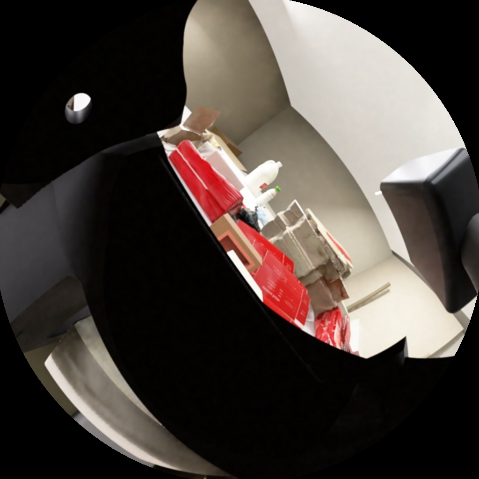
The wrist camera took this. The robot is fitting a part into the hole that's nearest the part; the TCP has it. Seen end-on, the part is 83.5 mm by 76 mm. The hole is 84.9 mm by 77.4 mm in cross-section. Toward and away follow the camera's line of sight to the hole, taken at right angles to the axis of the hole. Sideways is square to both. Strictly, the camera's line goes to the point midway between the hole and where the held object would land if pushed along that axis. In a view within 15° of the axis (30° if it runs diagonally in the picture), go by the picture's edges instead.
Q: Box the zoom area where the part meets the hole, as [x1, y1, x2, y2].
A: [160, 200, 310, 350]
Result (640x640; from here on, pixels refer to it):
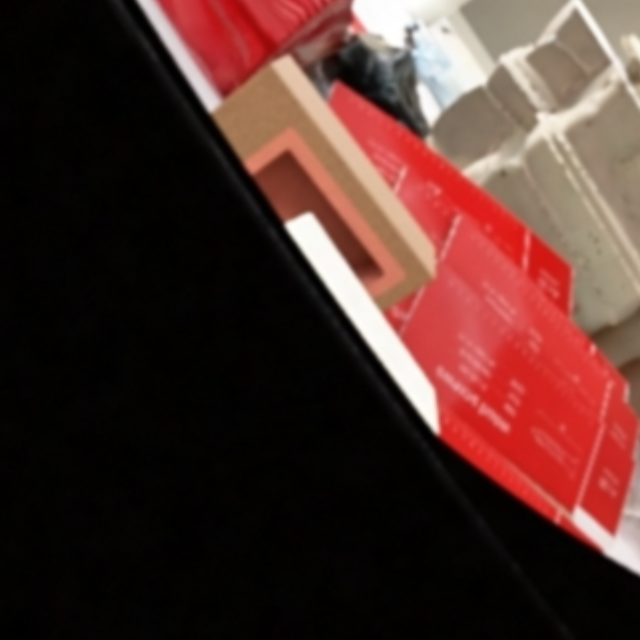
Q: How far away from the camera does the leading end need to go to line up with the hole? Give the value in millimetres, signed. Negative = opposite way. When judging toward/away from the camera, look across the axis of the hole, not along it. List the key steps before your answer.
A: Leading end at (275, 368), hole at (270, 259)
Gap along the axis ≈ 106.8 mm
Pushed straight in, it lands at (318, 259)
Its miss has a component of 20.6 px nearer to the camera
Scale that way ≈ 1.88 px/mm
Offset = 20.6 / 1.88 = 11.0 mm
Answer: 11.0
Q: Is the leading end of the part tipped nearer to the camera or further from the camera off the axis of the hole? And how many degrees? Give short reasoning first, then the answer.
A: If it were straight, the part would be seen about 32° from end-on
It's seen about 19° from end-on
Its back end leans 32 - 19 = 13° nearer to the camera, so its leading end points further from the camera
Answer: Further, 13 deg
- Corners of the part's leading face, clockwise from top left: (125, 339), (310, 212), (435, 392), (244, 504)
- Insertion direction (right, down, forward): [0.11, -0.24, 0.96]
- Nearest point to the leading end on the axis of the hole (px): (210, 365)
